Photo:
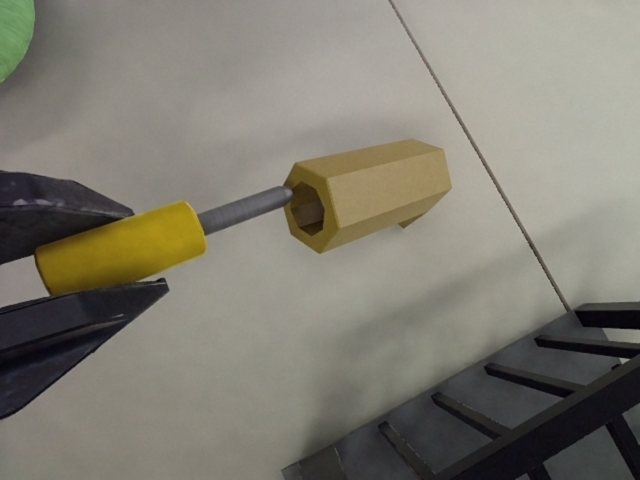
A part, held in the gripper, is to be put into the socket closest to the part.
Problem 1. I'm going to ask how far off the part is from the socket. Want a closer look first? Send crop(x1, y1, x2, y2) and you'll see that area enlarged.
crop(40, 0, 380, 340)
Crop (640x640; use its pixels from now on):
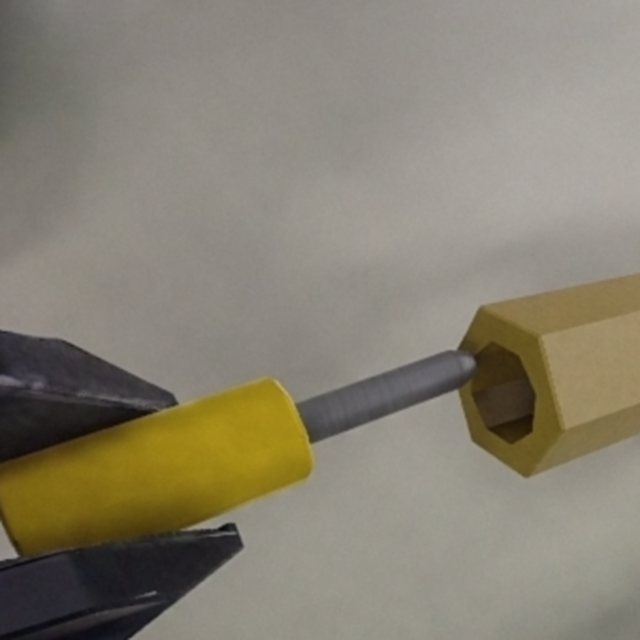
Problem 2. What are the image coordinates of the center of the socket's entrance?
(501, 393)
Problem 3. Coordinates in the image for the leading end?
(471, 362)
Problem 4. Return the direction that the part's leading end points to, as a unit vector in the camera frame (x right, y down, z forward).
[0.83, -0.36, 0.43]
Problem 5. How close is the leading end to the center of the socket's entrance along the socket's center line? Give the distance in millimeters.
2.7 mm
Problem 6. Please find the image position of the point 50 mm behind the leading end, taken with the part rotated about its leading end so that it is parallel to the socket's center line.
(116, 455)
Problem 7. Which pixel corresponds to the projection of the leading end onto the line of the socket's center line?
(487, 397)
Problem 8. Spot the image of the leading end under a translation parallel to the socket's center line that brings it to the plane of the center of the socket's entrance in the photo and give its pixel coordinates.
(485, 359)
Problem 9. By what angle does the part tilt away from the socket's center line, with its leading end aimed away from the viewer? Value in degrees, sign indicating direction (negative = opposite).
-10
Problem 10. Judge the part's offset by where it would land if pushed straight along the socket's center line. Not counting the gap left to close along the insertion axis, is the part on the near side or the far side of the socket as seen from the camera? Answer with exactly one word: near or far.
far
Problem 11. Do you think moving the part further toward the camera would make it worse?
No
